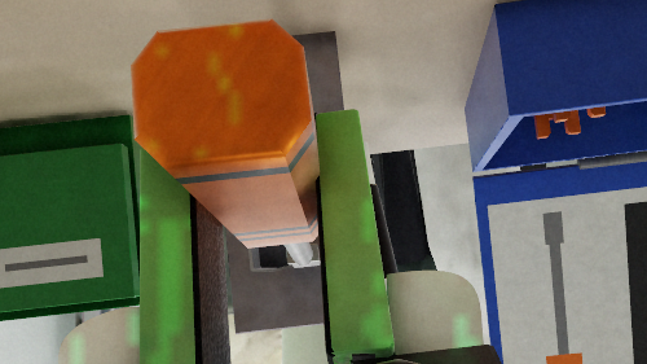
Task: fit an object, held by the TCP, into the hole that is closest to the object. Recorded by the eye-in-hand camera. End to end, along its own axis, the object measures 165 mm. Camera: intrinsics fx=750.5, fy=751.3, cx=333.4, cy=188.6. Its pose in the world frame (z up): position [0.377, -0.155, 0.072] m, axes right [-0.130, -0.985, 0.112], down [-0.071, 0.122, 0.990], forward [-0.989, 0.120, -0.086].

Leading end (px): [307, 263]
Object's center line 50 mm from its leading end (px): [296, 242]
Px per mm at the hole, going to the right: 3.2
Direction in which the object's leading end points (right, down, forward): [0.02, 0.20, 0.98]
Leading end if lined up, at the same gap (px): [271, 254]
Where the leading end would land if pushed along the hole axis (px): [307, 263]

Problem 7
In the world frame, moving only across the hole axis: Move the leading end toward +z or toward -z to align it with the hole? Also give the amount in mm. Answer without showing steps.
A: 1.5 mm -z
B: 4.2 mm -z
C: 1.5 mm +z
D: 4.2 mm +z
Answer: B

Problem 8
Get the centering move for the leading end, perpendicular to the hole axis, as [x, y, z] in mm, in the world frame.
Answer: [1.6, 10.7, -4.2]

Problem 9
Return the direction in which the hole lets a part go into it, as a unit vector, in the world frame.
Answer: [-0.99, 0.14, 0.00]

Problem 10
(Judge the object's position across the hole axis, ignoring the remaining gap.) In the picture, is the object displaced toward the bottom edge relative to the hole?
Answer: Yes

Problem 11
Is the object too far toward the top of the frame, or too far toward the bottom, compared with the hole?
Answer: Too far toward the bottom

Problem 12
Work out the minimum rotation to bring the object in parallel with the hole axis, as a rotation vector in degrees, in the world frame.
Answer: [-1, -7, -1]

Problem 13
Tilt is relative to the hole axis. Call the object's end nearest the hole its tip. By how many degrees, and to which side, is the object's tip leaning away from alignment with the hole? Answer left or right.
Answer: 1.9 degrees, right

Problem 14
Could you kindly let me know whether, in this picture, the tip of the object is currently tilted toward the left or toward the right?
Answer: The tip is tilted toward the right.

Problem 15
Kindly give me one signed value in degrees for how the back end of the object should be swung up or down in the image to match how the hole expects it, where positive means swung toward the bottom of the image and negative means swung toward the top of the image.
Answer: +6.7°

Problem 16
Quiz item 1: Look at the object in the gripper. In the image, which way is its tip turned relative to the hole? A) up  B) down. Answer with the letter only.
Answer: B

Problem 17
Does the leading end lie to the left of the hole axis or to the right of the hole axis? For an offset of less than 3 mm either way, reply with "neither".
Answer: Right
